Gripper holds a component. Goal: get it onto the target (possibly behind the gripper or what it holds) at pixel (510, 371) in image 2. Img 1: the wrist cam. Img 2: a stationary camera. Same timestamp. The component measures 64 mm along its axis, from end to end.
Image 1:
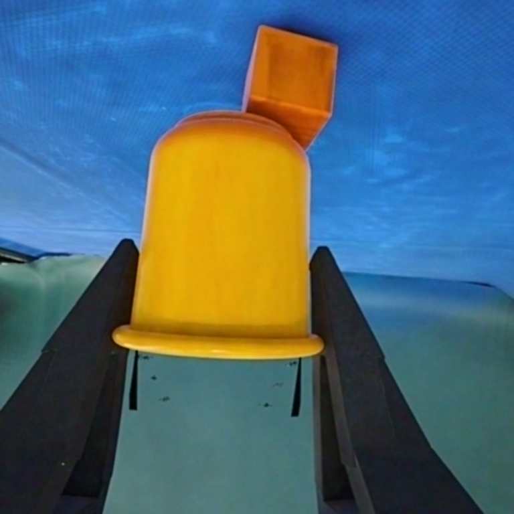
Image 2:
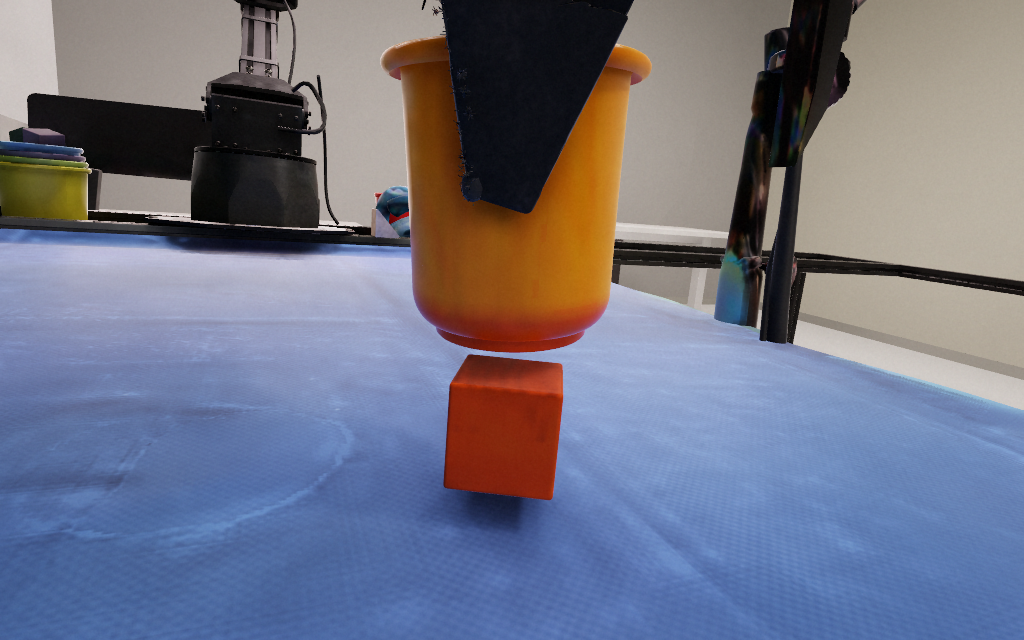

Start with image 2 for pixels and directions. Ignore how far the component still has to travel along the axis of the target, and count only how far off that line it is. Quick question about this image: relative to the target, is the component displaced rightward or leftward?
It's displaced leftward.
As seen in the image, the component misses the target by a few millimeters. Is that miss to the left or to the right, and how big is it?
To the left, 1.0 mm
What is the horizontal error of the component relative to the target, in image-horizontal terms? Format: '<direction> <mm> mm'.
left 1.0 mm
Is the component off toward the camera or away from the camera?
away from the camera
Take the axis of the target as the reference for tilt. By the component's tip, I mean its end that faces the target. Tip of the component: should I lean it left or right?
Left.
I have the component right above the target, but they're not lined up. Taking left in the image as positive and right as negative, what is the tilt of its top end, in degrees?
3°
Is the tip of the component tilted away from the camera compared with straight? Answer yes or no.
yes
